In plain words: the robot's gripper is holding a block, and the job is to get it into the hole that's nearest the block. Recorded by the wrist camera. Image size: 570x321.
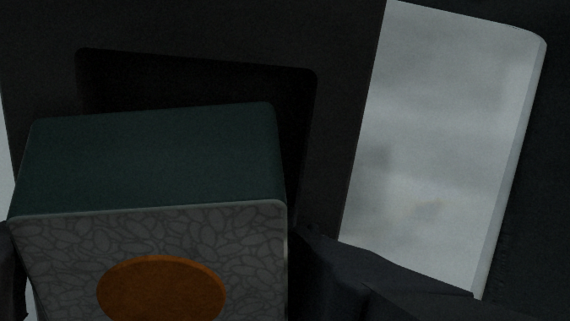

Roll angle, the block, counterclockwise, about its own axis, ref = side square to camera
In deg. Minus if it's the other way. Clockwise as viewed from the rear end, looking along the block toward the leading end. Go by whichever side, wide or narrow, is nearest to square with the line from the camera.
9
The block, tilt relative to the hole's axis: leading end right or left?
Left
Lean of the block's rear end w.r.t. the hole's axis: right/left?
Right
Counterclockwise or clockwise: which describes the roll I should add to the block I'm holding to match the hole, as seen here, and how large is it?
Clockwise, 7°.
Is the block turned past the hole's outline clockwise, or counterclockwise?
counterclockwise
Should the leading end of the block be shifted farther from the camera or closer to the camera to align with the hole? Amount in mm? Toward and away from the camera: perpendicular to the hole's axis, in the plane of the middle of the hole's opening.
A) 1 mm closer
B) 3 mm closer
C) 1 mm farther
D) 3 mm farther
B
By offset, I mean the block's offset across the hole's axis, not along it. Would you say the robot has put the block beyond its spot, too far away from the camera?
Yes
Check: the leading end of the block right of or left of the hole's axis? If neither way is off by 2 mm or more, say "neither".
Left
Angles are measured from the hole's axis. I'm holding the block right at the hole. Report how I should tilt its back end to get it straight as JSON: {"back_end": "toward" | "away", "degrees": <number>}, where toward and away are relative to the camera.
{"back_end": "toward", "degrees": 6}
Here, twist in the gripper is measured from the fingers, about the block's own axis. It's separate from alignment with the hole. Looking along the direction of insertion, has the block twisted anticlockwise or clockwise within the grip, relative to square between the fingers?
anticlockwise
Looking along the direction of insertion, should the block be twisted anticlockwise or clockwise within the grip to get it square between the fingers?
clockwise
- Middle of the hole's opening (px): (190, 159)
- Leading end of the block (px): (165, 190)
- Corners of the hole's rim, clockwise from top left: (72, 46), (319, 69), (291, 256), (89, 231)
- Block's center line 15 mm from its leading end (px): (162, 260)
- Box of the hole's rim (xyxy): [72, 46, 319, 256]
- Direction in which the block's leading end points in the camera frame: [0.01, -0.71, 0.71]
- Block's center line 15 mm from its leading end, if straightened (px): (147, 250)
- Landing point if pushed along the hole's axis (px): (171, 170)
